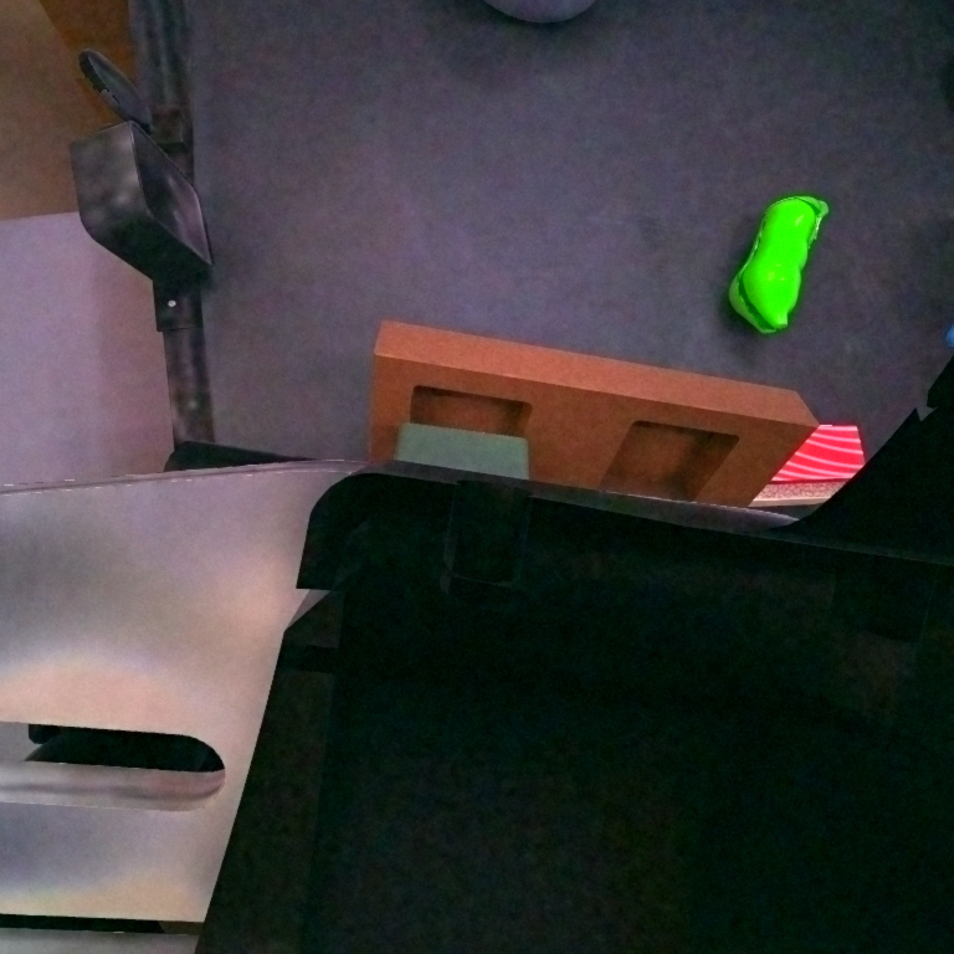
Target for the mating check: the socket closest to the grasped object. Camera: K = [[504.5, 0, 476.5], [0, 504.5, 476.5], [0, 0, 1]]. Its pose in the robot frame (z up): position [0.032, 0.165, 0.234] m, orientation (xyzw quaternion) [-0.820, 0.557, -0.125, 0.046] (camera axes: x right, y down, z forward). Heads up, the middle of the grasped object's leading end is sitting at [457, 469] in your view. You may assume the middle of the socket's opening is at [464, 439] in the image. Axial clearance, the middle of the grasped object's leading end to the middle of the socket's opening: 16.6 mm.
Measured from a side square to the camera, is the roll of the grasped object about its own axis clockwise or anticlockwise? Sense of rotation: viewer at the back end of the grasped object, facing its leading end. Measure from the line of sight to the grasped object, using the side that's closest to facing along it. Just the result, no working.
clockwise
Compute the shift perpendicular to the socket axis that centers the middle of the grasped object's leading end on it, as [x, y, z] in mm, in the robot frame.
[-0.4, -2.2, -1.5]
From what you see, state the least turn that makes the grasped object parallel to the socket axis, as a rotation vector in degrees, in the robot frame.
[-1, 6, 0]
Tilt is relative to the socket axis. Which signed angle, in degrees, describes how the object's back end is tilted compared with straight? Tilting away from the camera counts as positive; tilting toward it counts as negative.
+6°
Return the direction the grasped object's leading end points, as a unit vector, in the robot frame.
[0.88, 0.22, -0.42]
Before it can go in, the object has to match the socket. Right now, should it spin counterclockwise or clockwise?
clockwise
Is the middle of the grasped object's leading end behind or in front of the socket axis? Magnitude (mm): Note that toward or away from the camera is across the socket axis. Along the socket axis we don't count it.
2.0 mm in front
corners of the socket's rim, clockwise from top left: [413, 384], [534, 403], [506, 484], [402, 470]
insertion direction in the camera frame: [0.01, -0.72, 0.69]
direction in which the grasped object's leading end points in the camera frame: [0.04, -0.79, 0.62]
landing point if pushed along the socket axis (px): [459, 434]
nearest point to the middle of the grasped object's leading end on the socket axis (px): [462, 474]
